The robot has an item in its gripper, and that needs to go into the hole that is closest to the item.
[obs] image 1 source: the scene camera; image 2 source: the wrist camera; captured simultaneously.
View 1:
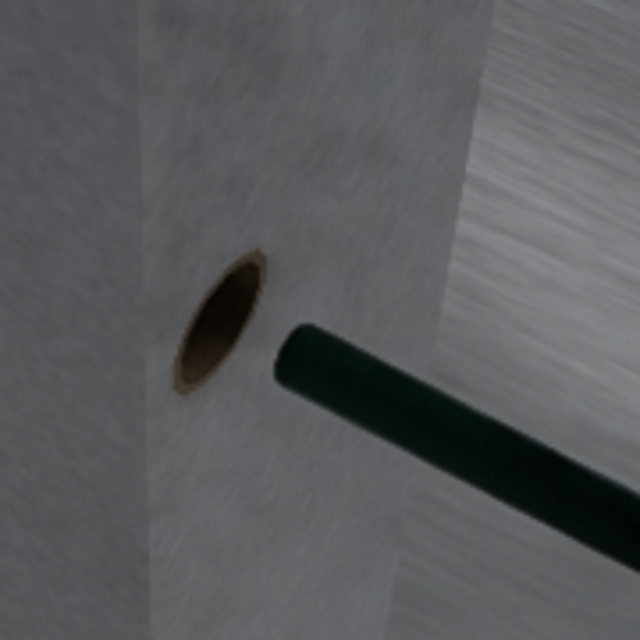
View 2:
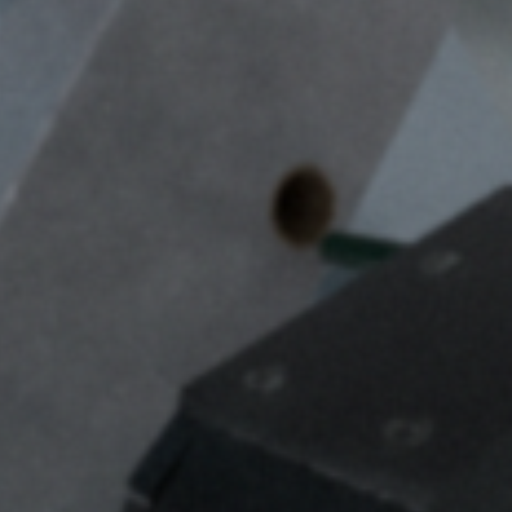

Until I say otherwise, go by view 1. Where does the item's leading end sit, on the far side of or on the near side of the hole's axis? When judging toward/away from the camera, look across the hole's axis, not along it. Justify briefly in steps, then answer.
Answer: View 1: leading end at (283, 347), hole at (220, 323)
View 2: leading end at (328, 247), hole at (303, 207)
Let g be the gap along the axis, d the offset away from view 1's camera, and s the offset downward in view 1
s ≈ -0.6 mm
In view 1 it looks 4.2 mm out along the axis: 0.95 g + 0.32 d = 4.2
In view 2 it looks 3.8 mm across the axis (down is positive): -0.94 d - 0.33 s = 3.8
Solving: g = 5.7 mm, d = -3.8 mm
So: Near side
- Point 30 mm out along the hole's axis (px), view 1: (623, 545)
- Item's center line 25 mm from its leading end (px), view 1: (631, 543)
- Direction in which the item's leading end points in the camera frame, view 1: [-0.87, -0.49, 0.11]
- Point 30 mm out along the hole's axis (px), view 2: (482, 263)
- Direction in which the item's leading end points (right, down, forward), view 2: [-0.70, -0.15, 0.70]
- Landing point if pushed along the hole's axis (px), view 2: (298, 237)
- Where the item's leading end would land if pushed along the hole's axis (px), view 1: (207, 306)
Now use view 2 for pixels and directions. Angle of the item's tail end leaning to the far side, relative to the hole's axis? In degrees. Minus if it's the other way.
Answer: -1
